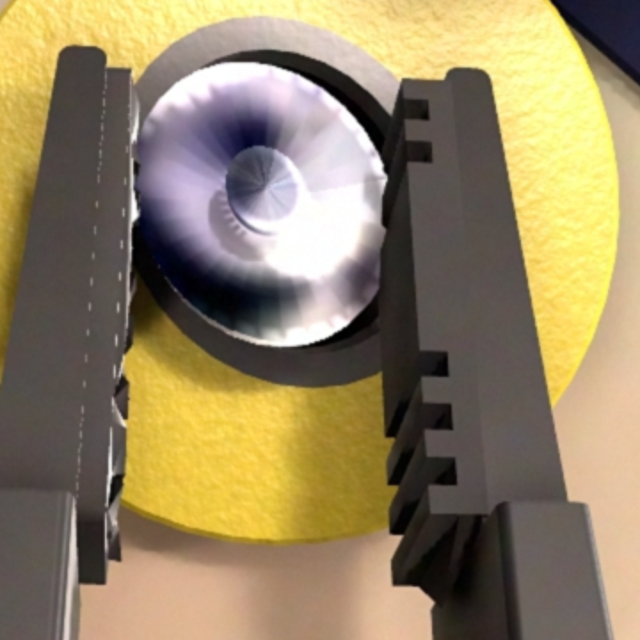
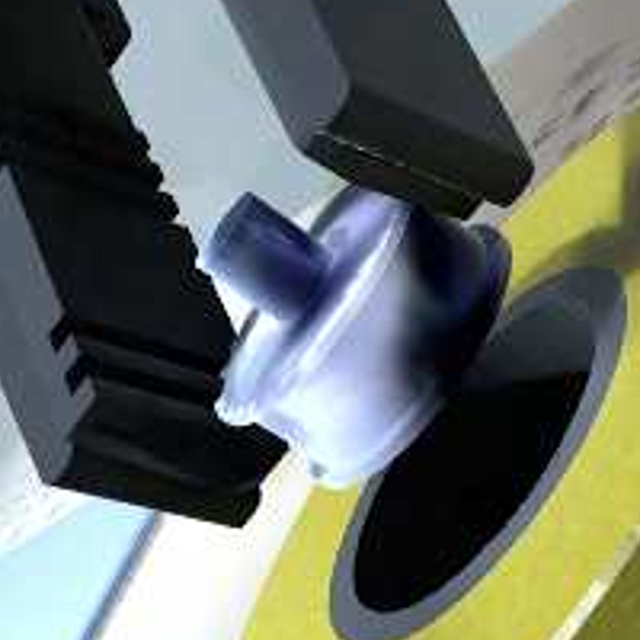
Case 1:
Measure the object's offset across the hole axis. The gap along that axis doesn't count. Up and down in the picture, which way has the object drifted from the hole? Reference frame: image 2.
Up
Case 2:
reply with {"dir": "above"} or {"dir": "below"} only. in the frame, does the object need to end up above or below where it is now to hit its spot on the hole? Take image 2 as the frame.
{"dir": "below"}
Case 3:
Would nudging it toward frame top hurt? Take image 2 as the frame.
Yes
